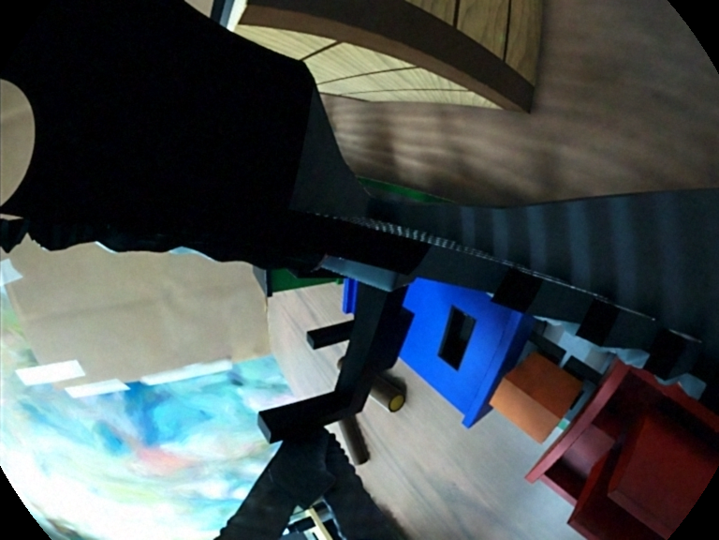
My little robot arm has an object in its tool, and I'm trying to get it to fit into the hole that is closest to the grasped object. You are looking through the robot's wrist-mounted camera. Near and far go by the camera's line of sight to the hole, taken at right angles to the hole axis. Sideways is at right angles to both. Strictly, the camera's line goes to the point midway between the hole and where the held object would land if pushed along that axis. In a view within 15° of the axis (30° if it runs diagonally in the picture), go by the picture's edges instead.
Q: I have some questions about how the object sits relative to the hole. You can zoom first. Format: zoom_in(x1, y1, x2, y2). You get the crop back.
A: zoom_in(200, 170, 550, 520)
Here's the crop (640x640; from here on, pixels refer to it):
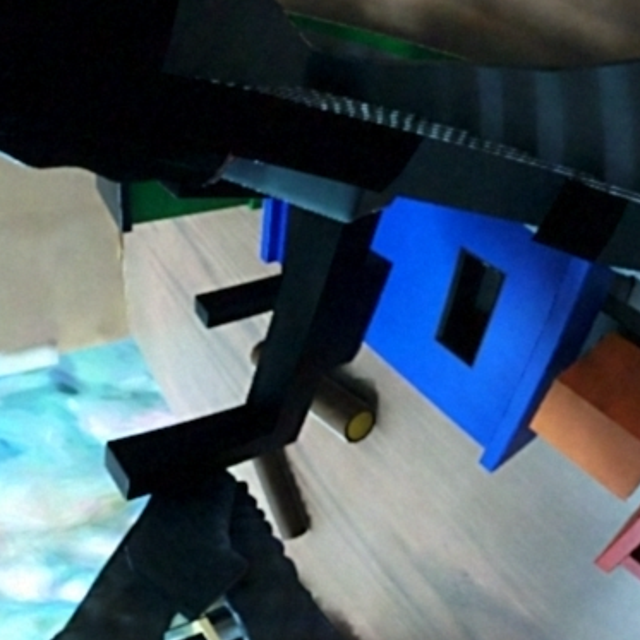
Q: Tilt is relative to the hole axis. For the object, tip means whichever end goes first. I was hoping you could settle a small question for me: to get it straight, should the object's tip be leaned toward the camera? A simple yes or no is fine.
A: Yes
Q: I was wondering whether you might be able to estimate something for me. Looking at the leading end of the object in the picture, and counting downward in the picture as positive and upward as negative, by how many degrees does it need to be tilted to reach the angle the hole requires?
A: -3°
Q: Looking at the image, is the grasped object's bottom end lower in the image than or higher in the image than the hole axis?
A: Higher
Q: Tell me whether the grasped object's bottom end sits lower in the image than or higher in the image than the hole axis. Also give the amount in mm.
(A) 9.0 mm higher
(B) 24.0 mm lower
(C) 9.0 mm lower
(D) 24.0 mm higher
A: A
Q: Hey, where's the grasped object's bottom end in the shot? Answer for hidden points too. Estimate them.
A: (362, 301)
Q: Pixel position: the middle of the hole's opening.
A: (467, 310)
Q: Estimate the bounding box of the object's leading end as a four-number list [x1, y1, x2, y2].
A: [331, 241, 397, 357]
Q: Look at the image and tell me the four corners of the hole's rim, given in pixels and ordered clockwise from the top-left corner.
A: (463, 252), (501, 276), (470, 363), (438, 338)
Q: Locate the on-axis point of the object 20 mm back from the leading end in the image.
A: (275, 320)
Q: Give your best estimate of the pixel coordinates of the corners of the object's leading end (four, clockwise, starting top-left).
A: (365, 241), (397, 261), (359, 357), (331, 335)
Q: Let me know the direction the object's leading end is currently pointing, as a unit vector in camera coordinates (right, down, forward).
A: [0.73, 0.02, 0.68]
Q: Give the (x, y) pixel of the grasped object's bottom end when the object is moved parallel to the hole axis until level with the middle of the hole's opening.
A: (452, 268)
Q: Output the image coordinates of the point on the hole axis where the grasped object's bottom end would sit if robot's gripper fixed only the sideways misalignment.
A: (379, 349)
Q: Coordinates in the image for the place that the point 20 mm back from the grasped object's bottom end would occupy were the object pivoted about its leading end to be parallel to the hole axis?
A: (261, 334)
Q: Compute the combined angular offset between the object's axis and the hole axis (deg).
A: 14
